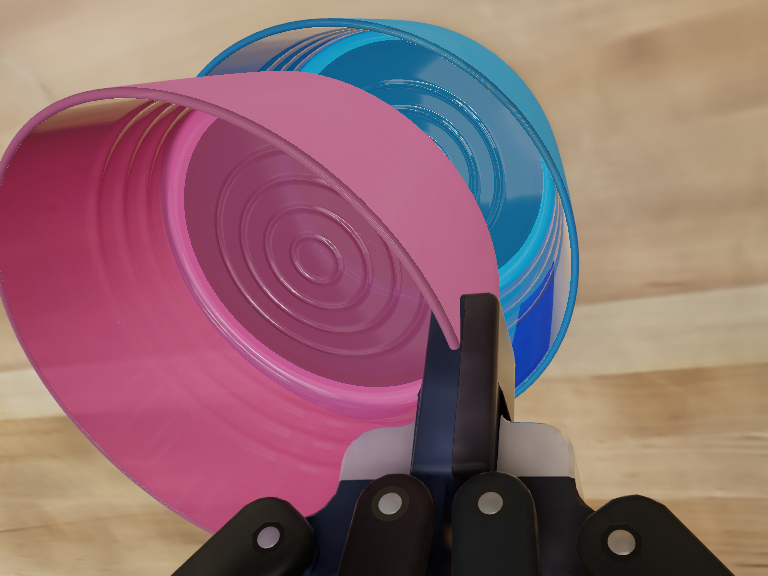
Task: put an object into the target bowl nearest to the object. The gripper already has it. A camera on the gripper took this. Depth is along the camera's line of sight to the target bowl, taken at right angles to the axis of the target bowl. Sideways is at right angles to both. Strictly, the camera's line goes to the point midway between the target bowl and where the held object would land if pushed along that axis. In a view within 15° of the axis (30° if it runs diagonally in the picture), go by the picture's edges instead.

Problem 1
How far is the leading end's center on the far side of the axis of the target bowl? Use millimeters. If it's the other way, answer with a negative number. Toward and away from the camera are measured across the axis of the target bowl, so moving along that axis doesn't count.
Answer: -1.5

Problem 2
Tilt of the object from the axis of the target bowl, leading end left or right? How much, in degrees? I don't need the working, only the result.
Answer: Right, 2 degrees

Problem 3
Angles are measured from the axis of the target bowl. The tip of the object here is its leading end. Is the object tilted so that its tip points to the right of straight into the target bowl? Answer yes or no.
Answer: yes

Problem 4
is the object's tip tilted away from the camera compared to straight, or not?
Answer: no

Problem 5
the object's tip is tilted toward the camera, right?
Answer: yes

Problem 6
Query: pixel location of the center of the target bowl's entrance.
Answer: [354, 246]

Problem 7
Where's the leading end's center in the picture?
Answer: [323, 251]

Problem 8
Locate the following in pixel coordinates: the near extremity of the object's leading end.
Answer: [425, 127]

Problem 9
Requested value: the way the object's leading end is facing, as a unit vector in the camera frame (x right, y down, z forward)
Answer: [0.43, -0.52, 0.74]

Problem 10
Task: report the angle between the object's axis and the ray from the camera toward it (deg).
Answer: 43 degrees

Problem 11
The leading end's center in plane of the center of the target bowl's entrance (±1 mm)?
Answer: No

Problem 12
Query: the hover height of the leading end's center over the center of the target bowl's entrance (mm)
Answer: 12.3 mm

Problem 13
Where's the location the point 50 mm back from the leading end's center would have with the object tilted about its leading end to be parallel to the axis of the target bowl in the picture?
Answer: [225, 363]

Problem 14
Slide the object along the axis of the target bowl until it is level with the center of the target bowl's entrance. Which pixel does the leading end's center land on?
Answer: [342, 230]

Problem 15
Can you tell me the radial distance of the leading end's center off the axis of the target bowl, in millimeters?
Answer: 5.6 mm
